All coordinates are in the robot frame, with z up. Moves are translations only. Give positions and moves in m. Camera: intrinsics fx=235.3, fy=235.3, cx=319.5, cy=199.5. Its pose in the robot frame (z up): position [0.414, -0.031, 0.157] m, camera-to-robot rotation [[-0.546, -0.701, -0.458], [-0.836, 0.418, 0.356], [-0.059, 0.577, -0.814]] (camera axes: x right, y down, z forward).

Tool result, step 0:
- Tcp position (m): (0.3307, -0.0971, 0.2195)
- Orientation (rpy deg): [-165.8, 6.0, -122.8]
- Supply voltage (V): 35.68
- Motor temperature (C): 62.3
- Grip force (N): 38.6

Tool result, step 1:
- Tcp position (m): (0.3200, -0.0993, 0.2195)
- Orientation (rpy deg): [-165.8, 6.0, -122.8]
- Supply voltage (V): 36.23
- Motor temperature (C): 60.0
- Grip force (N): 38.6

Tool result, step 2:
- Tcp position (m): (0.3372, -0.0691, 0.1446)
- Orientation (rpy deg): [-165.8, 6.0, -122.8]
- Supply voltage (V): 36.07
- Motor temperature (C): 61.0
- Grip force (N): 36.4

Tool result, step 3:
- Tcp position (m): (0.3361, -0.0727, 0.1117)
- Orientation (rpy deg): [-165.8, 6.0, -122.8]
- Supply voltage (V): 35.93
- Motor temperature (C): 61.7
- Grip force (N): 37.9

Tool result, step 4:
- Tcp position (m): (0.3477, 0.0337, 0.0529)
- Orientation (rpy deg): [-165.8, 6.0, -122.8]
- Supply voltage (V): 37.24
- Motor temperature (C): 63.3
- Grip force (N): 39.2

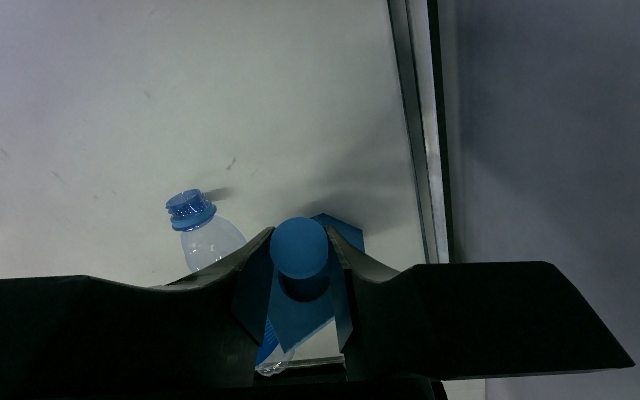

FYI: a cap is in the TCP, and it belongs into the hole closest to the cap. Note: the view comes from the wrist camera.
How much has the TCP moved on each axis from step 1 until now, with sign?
(0.0277, 0.1330, -0.1666)
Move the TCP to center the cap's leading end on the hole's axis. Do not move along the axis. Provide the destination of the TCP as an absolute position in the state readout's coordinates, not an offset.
(0.3454, 0.0389, 0.0602)
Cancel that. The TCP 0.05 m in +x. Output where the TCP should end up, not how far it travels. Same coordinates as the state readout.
(0.3977, 0.0337, 0.0529)
